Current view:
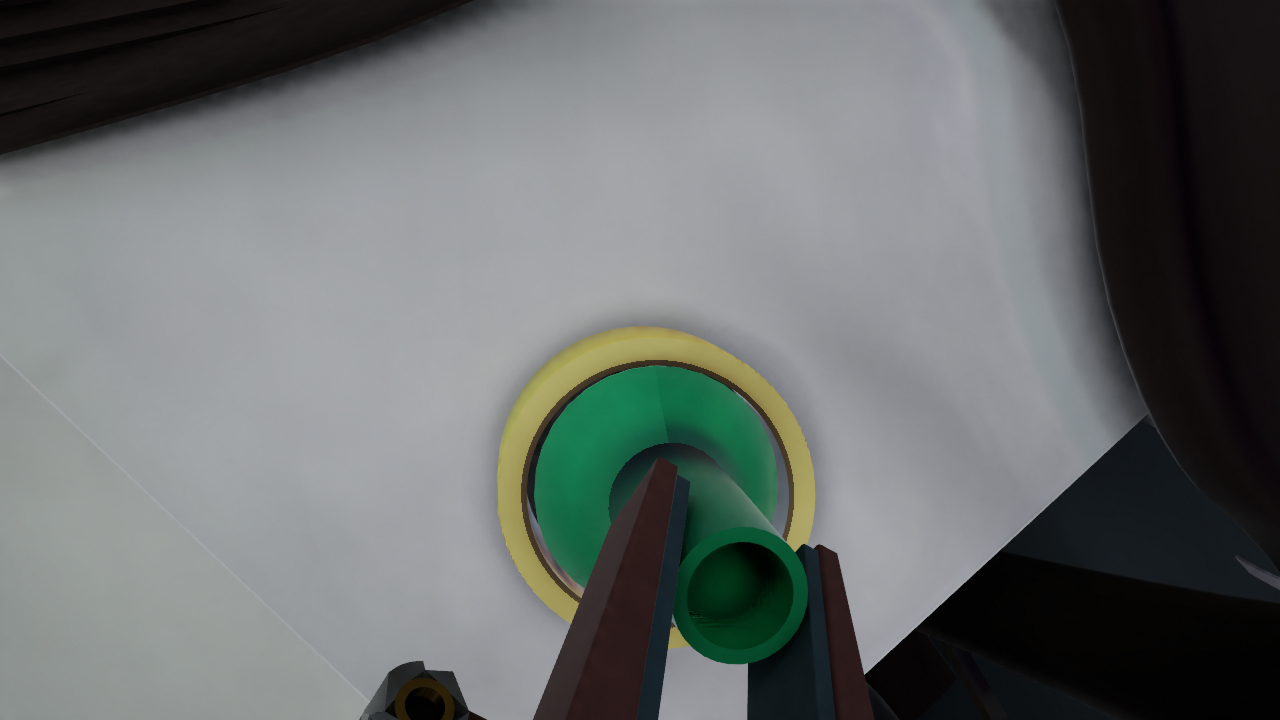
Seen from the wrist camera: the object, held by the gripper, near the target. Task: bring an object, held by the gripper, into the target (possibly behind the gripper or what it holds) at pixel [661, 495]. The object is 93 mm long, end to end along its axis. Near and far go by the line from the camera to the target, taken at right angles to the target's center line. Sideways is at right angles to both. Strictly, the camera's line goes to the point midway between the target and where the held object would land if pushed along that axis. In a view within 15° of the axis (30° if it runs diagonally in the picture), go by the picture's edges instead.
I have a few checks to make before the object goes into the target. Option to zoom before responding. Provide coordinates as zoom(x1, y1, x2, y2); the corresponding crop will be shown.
zoom(420, 200, 940, 720)
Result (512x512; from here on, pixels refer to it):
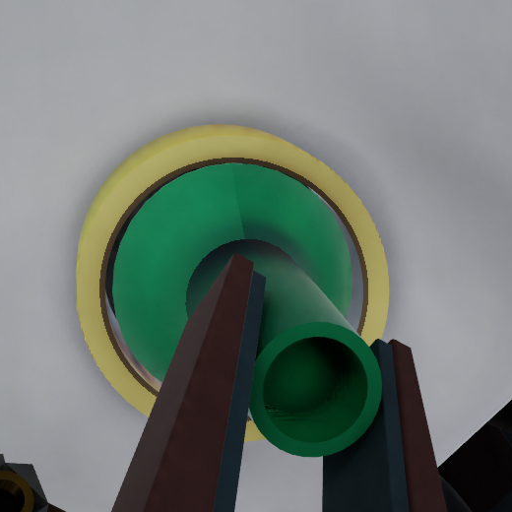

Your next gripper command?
Move the object 4.6 mm away from the camera. Then push it straight in.

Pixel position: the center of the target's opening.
[238, 290]

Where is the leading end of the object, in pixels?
[233, 282]

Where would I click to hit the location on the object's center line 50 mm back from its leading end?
[265, 329]

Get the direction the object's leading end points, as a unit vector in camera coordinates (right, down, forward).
[-0.12, -0.04, 0.99]

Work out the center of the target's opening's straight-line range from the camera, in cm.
22.5 cm

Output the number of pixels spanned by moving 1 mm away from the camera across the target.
3.2

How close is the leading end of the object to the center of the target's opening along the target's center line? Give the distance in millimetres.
5.7 mm

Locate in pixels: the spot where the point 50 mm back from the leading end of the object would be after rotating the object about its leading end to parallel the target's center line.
[263, 338]

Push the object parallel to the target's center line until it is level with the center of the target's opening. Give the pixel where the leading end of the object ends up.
[230, 277]
